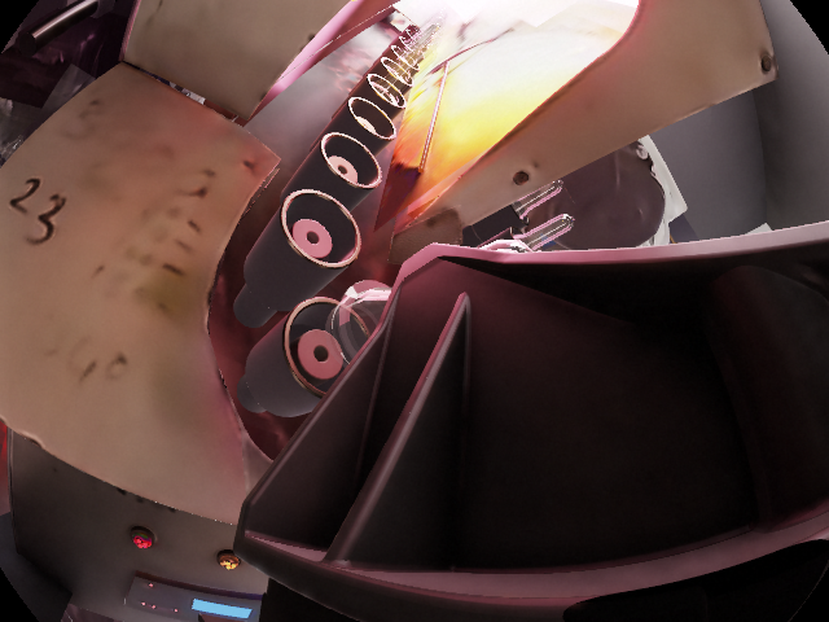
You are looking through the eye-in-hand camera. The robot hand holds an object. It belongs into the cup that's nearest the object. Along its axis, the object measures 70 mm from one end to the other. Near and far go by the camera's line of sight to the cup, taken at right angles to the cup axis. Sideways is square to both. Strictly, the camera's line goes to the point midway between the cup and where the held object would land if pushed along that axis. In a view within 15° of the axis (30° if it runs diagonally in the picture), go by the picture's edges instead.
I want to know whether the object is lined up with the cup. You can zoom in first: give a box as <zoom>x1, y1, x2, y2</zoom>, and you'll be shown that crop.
<zoom>210, 240, 410, 440</zoom>
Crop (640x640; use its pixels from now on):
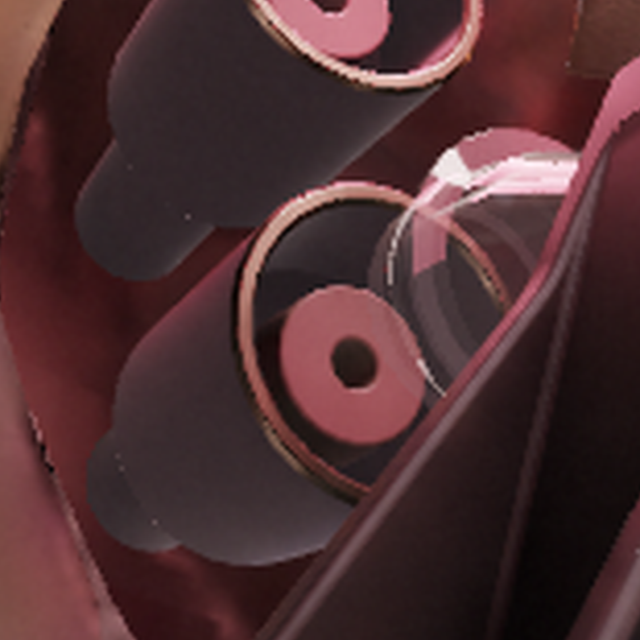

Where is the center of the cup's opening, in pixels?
x=393, y=341

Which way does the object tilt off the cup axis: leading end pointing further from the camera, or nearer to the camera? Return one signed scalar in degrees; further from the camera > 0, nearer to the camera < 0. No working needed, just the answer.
2

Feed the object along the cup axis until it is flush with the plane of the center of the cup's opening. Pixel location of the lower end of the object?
x=428, y=330

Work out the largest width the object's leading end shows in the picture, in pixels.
231 px

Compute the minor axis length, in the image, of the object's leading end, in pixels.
179 px

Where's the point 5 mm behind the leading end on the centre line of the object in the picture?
x=493, y=297

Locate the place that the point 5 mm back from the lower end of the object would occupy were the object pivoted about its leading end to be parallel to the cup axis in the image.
x=492, y=294

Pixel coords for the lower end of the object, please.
x=466, y=309

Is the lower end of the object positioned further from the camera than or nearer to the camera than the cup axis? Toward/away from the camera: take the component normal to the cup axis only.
Further

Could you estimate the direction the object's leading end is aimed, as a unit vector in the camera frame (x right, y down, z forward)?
[-0.70, 0.30, 0.65]
